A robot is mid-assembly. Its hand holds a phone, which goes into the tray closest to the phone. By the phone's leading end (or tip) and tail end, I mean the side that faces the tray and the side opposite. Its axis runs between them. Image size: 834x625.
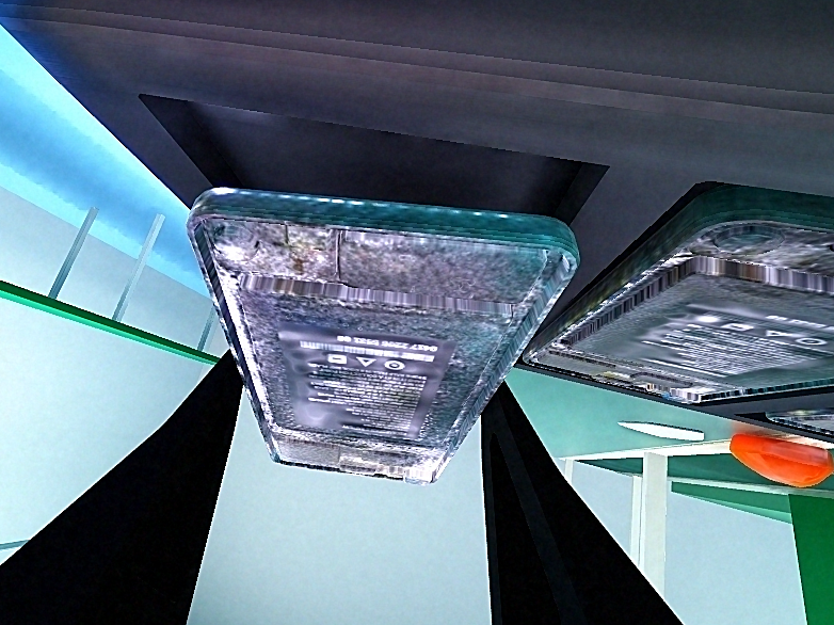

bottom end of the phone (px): (361, 383)
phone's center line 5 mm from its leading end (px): (360, 398)
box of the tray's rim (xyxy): [137, 93, 623, 353]
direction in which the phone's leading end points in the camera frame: [0.12, -0.76, 0.63]
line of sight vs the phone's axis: 66°
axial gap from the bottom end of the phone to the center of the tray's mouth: 36.2 mm
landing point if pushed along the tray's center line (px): (386, 281)
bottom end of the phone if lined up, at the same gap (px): (361, 383)
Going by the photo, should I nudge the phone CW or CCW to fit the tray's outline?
Nudge it 6° CCW.
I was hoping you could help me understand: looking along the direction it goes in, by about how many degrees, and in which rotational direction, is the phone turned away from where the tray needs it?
6° clockwise
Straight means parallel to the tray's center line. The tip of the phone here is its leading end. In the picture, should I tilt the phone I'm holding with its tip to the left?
No
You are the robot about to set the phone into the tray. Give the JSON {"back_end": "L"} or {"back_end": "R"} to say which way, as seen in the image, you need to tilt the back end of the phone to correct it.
{"back_end": "L"}
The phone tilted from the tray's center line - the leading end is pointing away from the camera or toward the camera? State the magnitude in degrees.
away, 20°
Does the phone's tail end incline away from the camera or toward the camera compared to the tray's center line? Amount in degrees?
toward, 20°
